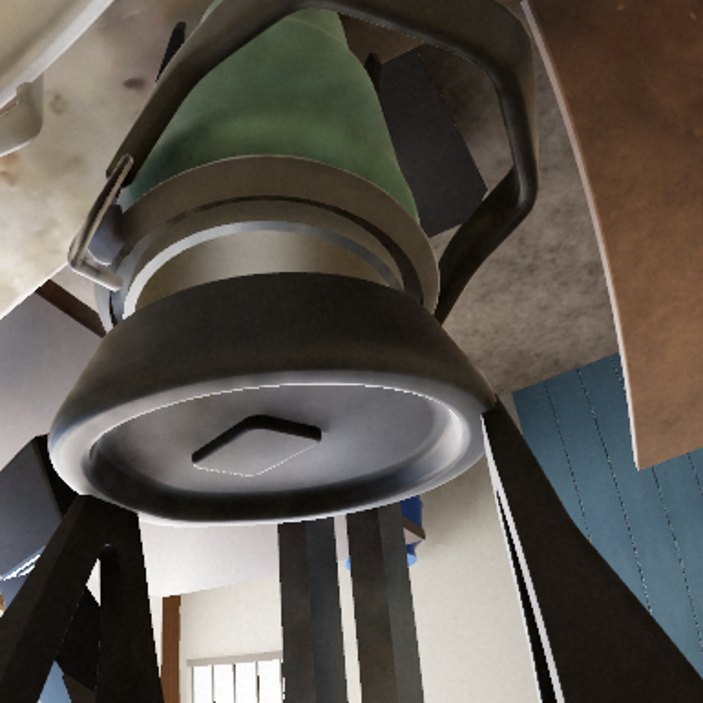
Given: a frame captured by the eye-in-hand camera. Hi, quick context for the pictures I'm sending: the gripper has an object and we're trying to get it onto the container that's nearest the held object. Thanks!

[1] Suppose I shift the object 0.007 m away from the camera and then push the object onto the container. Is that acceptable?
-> Not yet. Tilt the object's rear end 3° left and 7° toward the camera, pivoting on its leading end. Then make that move, and push it straight on.
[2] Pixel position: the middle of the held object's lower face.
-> (265, 387)
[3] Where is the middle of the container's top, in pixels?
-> (266, 335)
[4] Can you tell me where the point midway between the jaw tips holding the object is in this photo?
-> (279, 451)
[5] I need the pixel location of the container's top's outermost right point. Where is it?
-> (407, 335)
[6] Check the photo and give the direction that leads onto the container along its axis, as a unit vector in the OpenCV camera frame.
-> [-0.07, -0.83, 0.55]
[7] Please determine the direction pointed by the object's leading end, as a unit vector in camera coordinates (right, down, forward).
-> [-0.11, -0.89, 0.43]
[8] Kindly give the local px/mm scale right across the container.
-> 4.2
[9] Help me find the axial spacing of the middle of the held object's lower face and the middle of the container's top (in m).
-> 0.020
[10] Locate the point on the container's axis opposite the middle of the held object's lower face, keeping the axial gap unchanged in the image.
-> (266, 405)
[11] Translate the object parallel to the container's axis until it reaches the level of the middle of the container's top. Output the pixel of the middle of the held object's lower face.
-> (264, 315)
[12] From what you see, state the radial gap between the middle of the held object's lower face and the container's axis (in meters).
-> 0.007
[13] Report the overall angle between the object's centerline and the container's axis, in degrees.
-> 8
